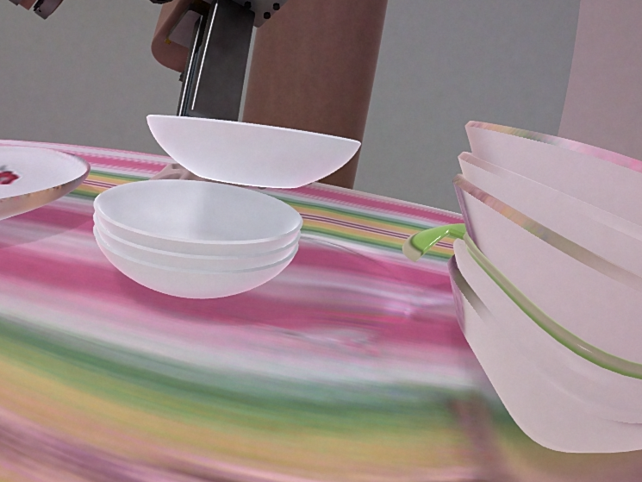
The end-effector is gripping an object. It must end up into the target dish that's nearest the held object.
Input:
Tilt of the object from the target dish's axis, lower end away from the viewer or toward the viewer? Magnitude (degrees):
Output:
toward, 5.4°
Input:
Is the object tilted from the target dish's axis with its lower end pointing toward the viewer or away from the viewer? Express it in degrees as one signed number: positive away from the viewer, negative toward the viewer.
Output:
-5.4
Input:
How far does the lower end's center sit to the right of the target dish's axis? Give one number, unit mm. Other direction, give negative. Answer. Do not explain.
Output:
+16.7
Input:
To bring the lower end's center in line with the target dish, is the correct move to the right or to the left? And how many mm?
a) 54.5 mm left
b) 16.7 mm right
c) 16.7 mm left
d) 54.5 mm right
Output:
c
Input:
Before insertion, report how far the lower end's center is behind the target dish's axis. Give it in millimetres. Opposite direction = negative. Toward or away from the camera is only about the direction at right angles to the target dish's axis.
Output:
+1.6
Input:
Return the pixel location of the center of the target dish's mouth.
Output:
[199, 204]
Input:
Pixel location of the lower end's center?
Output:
[247, 178]
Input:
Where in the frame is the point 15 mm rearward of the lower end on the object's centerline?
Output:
[252, 138]
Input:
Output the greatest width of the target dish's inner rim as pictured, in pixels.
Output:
199 px
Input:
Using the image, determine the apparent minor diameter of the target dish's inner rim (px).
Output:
57 px
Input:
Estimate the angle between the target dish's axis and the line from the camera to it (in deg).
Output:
74.1°
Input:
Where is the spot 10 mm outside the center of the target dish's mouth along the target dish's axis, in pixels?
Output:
[201, 178]
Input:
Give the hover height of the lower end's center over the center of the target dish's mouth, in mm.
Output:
11.6 mm
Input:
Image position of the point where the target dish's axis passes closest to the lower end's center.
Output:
[202, 174]
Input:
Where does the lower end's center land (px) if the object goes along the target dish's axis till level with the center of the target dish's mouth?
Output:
[243, 208]
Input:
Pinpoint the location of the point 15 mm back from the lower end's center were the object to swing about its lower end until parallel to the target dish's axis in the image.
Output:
[253, 138]
